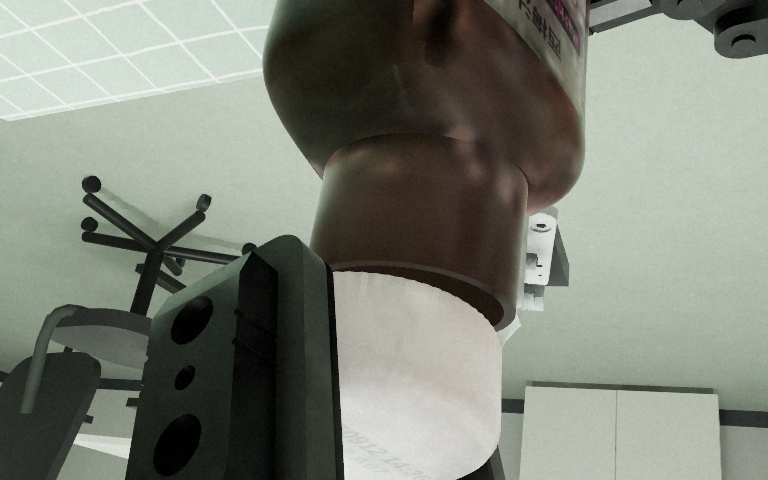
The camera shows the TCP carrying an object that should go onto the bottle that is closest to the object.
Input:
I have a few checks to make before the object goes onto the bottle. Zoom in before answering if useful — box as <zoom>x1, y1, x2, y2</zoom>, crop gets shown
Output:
<zoom>110, 30, 560, 480</zoom>
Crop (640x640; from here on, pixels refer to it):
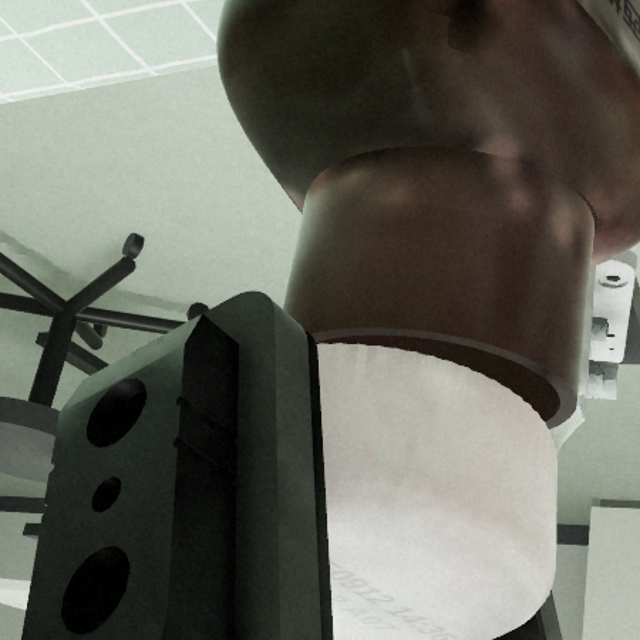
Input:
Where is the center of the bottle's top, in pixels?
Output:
[421, 391]
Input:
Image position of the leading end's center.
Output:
[366, 449]
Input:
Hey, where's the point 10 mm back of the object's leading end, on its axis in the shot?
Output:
[356, 533]
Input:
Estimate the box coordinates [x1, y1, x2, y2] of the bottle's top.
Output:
[271, 328, 573, 440]
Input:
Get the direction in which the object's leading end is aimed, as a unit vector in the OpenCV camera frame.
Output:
[0.09, -0.79, 0.60]
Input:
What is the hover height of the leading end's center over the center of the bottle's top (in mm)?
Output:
7.5
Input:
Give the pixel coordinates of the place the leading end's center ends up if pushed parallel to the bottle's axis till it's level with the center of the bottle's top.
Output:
[376, 386]
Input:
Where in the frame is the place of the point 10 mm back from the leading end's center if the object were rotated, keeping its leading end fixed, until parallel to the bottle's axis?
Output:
[351, 539]
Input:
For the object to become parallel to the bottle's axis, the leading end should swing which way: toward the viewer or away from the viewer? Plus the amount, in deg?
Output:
13° toward
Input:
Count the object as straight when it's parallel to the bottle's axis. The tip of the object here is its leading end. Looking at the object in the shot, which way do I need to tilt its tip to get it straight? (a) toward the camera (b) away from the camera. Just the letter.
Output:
a
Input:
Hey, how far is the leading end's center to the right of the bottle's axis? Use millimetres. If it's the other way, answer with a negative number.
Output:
-5.1
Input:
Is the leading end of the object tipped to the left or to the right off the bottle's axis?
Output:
Left
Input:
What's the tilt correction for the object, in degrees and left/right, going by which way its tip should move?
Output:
3° right
